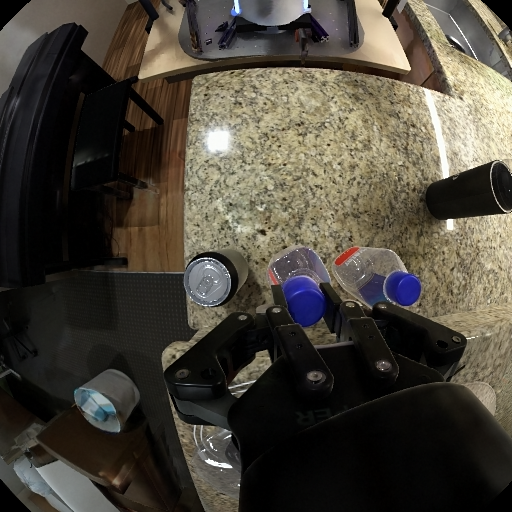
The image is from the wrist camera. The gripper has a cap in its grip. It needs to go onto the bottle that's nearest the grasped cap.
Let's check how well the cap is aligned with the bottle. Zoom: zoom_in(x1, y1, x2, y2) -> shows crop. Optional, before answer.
zoom_in(240, 230, 340, 330)
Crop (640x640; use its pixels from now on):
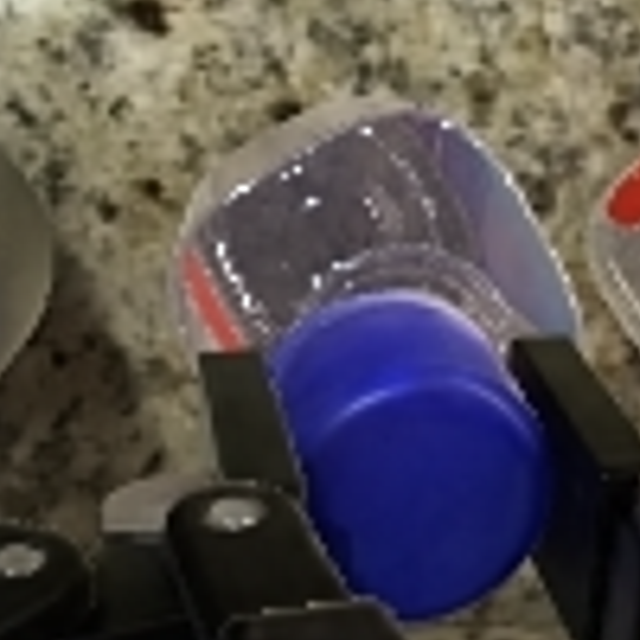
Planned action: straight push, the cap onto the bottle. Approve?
Not yet. Tilt the cap's back end 5° left and 11° up in the image, pivoting on its leading end. Shift the cap 7 mm right and 1 mm down in the image. Then guide it straight on.
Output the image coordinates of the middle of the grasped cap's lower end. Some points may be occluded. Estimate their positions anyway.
(379, 415)
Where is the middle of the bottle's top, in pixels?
(419, 388)
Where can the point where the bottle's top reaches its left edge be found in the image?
(321, 388)
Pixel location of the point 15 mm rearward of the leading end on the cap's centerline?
(403, 474)
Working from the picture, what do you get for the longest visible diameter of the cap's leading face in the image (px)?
266
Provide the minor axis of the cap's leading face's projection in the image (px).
235
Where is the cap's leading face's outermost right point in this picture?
(507, 410)
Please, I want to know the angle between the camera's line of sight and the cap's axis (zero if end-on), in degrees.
27
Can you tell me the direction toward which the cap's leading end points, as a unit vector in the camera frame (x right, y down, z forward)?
[-0.01, -0.26, 0.97]
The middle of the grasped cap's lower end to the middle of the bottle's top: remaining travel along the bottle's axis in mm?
Can't tell exactly when looking along the axis: probably 15 to 36 mm. A side view would help.
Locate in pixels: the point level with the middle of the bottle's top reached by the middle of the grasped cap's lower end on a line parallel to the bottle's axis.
(363, 378)
